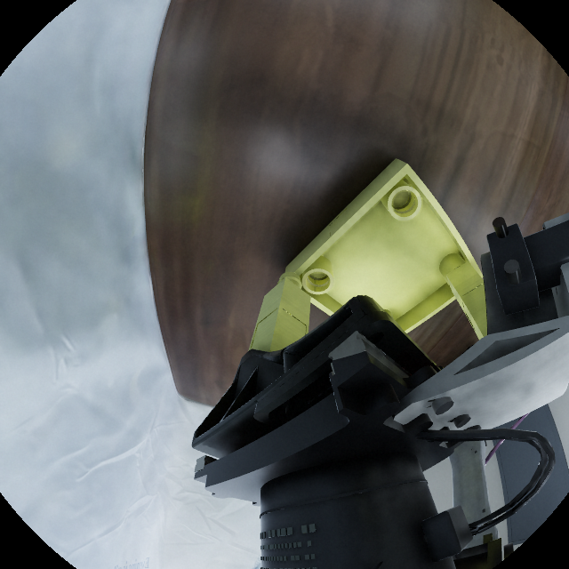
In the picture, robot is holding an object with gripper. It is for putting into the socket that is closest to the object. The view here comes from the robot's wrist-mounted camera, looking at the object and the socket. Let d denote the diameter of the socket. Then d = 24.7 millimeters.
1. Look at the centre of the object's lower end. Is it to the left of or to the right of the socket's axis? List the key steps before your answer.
Leading end at [290, 280], socket at [317, 282]
Gap along the axis ≈ 4.1 mm
Pushed straight in, it lands at [290, 277]
Its miss has a component of 27.7 px to the left
Scale that way ≈ 1.01 px/mm
Offset = 27.7 / 1.01 = 27.4 mm
Final answer: Left

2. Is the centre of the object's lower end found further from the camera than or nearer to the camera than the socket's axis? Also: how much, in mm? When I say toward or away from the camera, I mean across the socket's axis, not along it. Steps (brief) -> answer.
Leading end at [290, 280], socket at [317, 282]
Gap along the axis ≈ 4.1 mm
Pushed straight in, it lands at [290, 277]
Its miss has a component of 2.6 px nearer to the camera
Scale that way ≈ 0.82 px/mm
Offset = 2.6 / 0.82 = 3.2 mm
Final answer: Nearer, 3.2 mm

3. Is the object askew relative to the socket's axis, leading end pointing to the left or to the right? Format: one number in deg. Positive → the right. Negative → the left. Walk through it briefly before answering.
Leading end at [290, 280]
50 mm back along its center line: [283, 315]
If it were straight, that would be at [284, 315]
The difference has a component of 1.2 px to the left
At about 1.22 px/mm, that's 1.2 / 1.22 = 1.0 mm
Its back end leans asin(1.0 / 50) = 1° that way, so its leading end points to the right
Final answer: +1
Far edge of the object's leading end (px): [290, 288]
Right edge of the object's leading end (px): [300, 280]
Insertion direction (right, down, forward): [0.11, -0.60, 0.79]
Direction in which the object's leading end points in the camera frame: [0.13, -0.59, 0.80]
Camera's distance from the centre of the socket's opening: 24.3 cm
